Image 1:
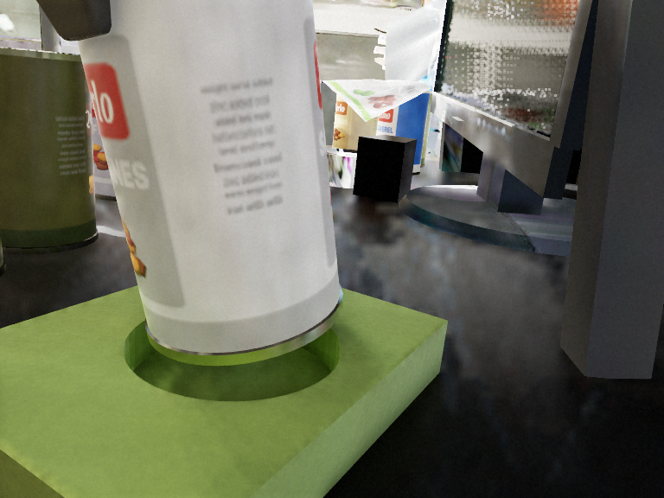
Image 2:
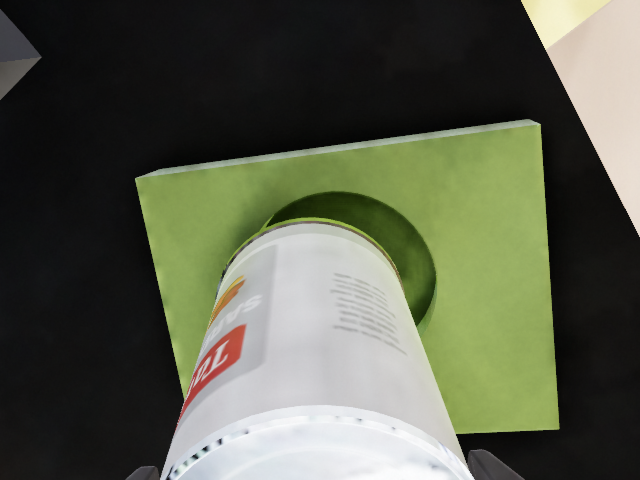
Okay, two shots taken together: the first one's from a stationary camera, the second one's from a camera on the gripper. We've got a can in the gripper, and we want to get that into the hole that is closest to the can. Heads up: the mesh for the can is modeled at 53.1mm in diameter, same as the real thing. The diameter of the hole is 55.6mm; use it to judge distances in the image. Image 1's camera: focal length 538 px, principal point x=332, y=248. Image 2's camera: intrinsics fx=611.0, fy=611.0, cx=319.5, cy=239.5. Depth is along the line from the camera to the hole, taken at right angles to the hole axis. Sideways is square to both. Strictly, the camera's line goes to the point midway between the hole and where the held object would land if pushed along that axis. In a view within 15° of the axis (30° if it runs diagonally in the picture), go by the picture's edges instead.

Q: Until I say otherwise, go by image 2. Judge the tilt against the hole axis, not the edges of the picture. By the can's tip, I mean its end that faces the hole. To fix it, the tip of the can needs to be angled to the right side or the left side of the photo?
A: It needs to be angled to the right side.
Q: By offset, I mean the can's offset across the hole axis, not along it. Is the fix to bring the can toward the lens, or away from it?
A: Toward the lens, 7.0 mm.
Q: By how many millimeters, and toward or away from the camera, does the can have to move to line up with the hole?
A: 7.0 mm toward the camera.
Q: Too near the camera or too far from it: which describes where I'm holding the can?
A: Too far from it.
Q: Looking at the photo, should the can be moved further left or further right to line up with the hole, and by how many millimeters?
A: Further right, 5.1 mm
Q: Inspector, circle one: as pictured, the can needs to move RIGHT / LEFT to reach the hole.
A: Right
